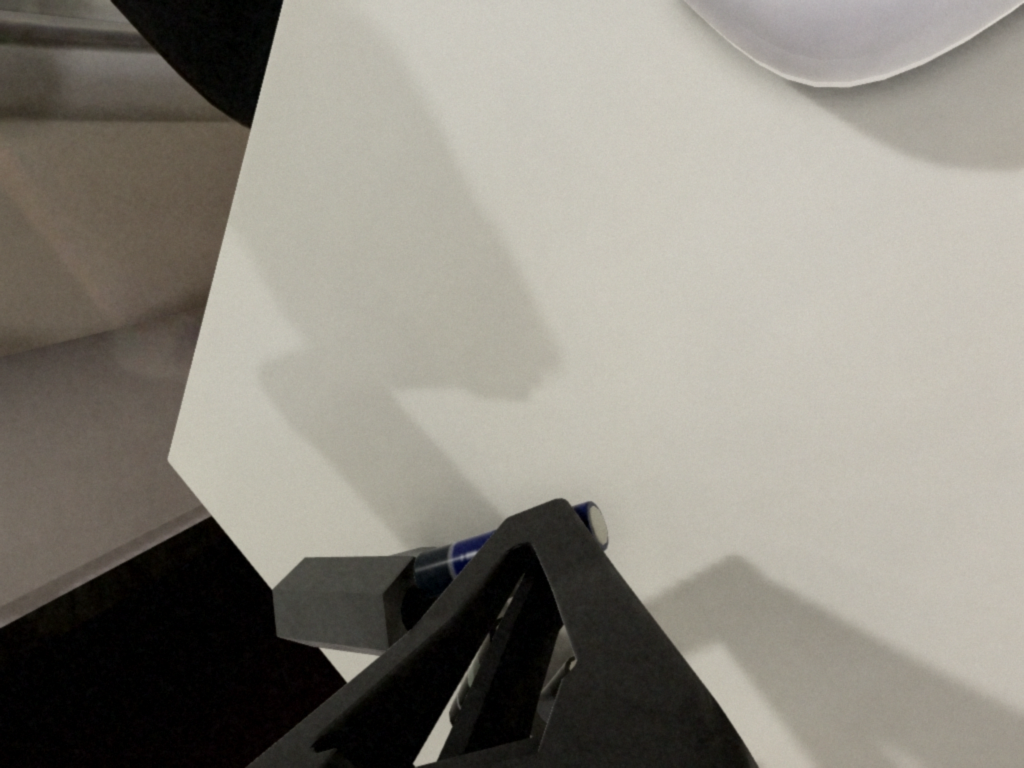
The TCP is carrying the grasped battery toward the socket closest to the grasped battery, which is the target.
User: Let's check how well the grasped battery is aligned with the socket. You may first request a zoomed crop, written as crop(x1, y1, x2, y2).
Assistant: crop(320, 510, 500, 690)
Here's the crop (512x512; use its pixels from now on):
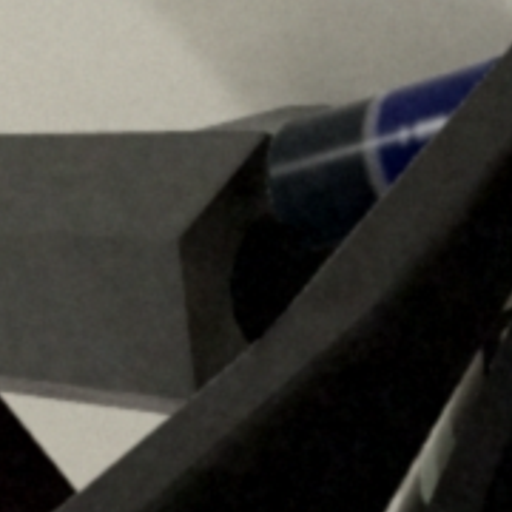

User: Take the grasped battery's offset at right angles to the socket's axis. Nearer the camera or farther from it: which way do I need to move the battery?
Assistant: Farther from it.

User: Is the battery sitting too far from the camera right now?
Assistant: No

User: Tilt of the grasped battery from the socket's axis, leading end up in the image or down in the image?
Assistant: Down

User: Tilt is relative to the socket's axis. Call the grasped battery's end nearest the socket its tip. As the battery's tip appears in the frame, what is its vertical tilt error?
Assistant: Tip tilted down

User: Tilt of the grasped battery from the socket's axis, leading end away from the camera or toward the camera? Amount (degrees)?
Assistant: Toward, 10°

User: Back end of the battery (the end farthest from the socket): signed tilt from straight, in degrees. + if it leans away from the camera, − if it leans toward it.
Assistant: 10°
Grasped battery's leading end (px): [295, 186]
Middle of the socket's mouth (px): [286, 280]
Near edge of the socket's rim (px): [230, 279]
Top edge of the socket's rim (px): [292, 204]
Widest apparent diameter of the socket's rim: 153 px
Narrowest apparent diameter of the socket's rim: 106 px
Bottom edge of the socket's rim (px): [280, 358]
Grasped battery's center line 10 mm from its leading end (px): [396, 157]
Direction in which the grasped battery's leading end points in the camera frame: [-0.85, 0.35, 0.39]
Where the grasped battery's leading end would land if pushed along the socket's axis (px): [268, 186]
